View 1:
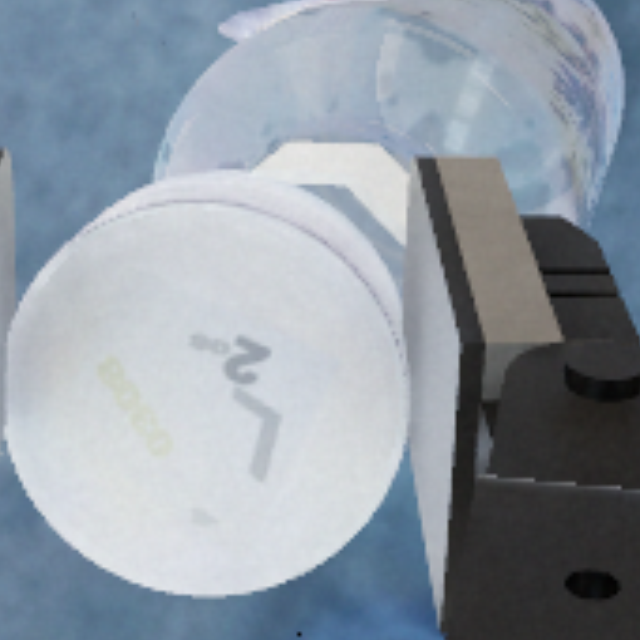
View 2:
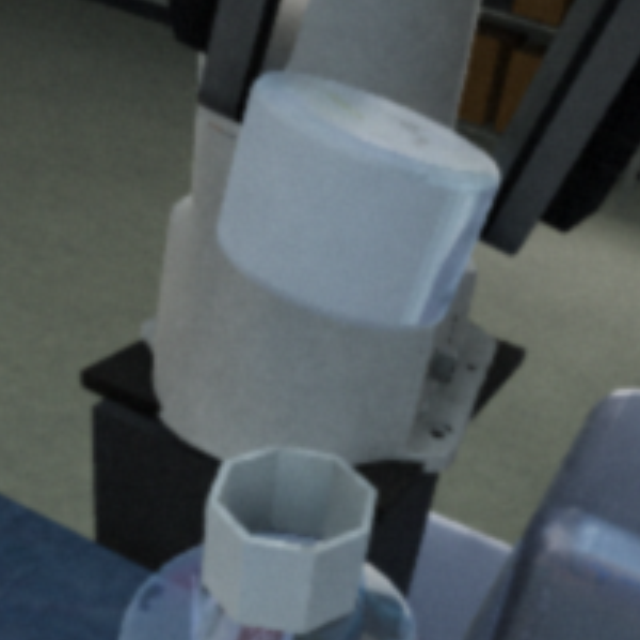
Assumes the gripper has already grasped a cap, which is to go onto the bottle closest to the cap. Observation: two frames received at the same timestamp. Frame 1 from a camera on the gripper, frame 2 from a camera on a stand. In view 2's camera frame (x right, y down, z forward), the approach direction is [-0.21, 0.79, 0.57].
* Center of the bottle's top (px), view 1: x=300, y=287
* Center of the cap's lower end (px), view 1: x=225, y=351
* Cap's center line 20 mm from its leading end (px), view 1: x=202, y=400
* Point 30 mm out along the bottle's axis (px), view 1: x=233, y=359
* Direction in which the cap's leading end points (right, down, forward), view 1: [0.07, -0.06, 1.00]
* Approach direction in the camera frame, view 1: [0.22, -0.13, 0.97]
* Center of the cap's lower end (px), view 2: x=333, y=275
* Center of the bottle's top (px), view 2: x=294, y=494
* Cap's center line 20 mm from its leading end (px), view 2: x=380, y=132
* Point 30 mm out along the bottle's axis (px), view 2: x=317, y=326
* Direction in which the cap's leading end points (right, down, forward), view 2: [-0.36, 0.79, 0.50]
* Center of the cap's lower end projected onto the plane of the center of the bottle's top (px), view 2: x=302, y=485
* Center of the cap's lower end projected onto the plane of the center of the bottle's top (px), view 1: x=308, y=263
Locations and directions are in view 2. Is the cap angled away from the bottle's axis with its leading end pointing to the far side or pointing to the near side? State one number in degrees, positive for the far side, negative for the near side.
-3
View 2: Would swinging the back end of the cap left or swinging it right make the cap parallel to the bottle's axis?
Left
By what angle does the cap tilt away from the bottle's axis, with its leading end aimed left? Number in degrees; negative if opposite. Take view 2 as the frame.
9
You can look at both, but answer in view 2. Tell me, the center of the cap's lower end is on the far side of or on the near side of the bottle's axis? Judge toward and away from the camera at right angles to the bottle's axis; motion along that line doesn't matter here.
Far side
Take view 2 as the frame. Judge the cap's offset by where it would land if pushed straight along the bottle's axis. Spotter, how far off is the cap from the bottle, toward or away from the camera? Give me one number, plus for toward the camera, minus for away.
-2.6 mm
